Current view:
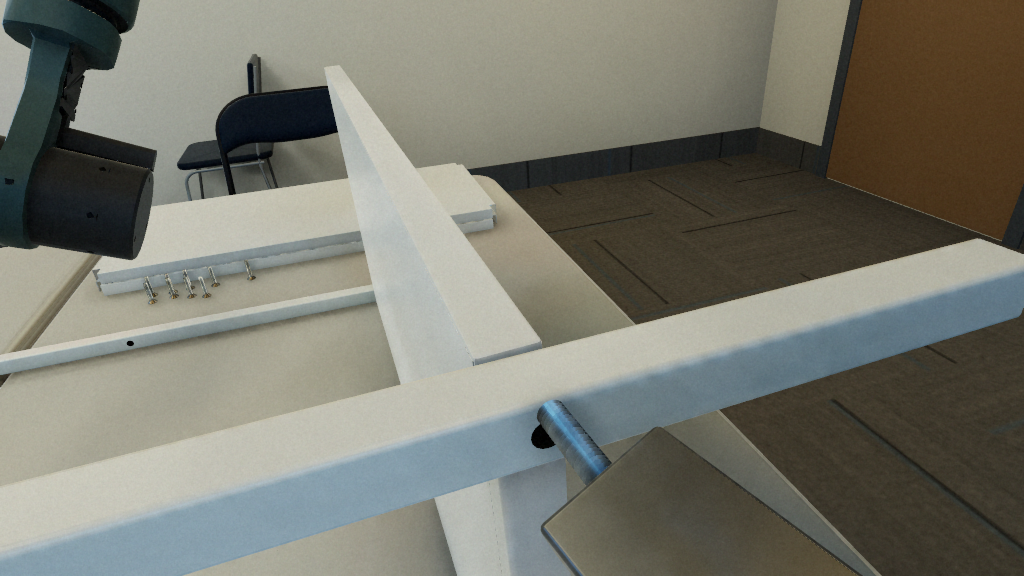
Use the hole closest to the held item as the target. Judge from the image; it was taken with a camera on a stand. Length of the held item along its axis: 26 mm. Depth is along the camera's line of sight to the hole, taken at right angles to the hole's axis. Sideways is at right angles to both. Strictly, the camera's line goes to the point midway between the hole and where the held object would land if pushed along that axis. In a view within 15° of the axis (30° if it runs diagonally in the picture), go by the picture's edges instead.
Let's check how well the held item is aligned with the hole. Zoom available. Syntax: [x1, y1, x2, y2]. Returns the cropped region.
[470, 270, 720, 520]
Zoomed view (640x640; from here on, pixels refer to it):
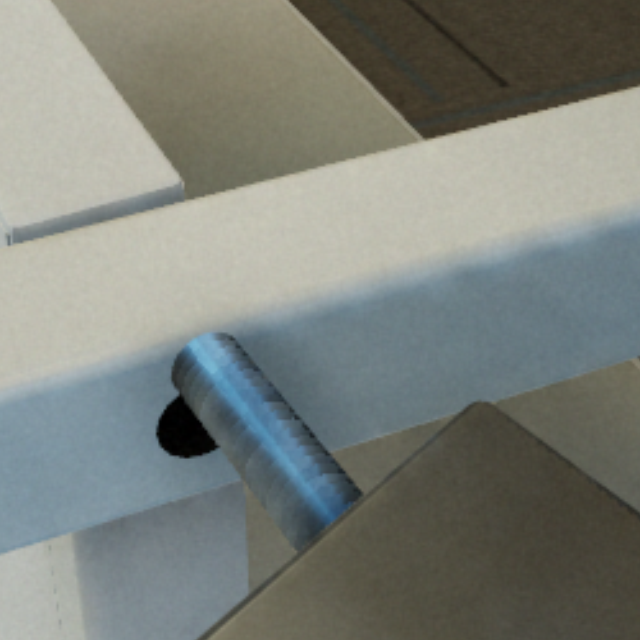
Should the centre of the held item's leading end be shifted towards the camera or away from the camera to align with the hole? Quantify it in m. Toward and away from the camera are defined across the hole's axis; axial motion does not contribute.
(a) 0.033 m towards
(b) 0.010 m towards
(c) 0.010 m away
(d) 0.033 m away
c
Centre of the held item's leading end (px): (201, 358)
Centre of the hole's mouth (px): (200, 420)
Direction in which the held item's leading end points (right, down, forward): [-0.40, -0.40, 0.82]
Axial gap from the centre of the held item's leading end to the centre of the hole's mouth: 0.005 m
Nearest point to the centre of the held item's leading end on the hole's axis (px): (230, 471)
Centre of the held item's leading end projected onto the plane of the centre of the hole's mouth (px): (171, 310)
